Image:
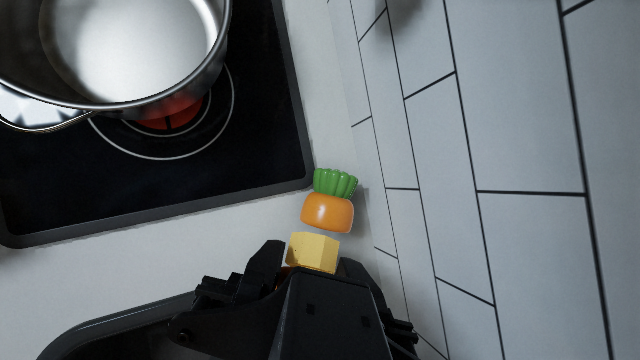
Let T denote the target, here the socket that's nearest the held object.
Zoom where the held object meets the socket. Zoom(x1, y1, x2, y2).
zoom(260, 200, 370, 310)
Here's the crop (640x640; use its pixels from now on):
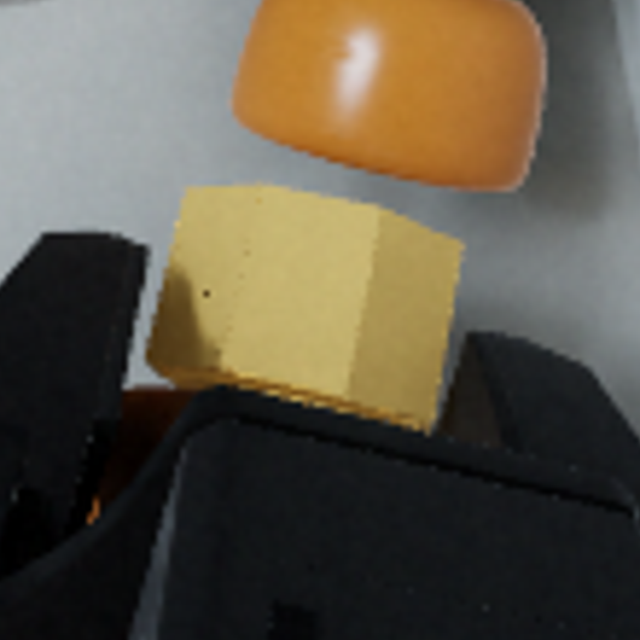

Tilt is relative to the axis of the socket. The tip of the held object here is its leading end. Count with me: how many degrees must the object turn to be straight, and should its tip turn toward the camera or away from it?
21 degrees, toward the camera.

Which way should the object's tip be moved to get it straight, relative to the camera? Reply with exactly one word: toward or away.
toward

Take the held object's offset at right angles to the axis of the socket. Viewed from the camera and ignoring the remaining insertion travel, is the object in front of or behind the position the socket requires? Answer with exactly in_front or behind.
in_front

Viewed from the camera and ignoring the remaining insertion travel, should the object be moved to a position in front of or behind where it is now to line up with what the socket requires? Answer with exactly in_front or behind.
behind
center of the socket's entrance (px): [373, 156]
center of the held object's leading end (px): [324, 227]
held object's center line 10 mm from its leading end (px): [304, 322]
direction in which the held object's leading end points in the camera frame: [0.20, -0.89, 0.41]
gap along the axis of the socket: 6.2 mm
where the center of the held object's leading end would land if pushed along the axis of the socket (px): [338, 170]
